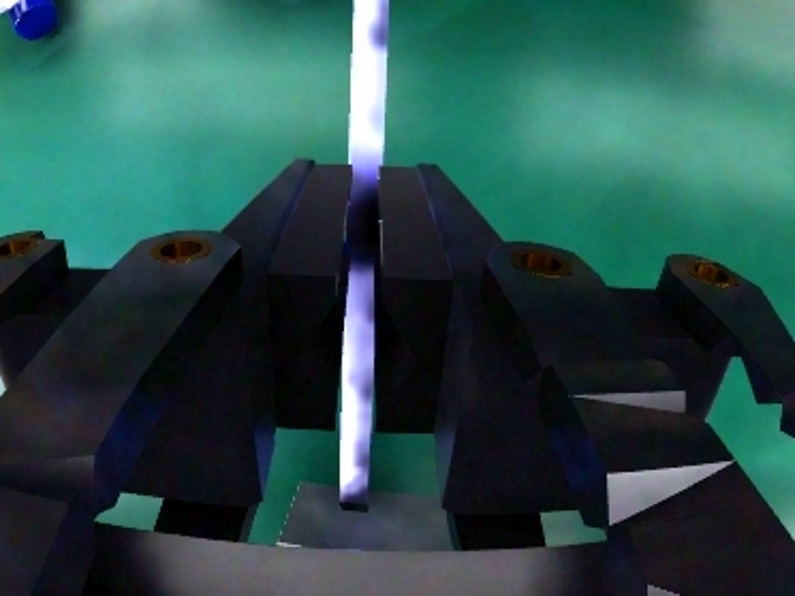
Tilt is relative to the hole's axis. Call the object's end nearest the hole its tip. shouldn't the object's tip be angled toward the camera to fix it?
no
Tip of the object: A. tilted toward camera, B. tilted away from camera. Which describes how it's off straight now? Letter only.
A
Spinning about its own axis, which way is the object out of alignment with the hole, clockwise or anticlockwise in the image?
It's out anticlockwise.
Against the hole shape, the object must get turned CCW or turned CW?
CW
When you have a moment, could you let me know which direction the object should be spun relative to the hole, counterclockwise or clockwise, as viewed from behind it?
Clockwise
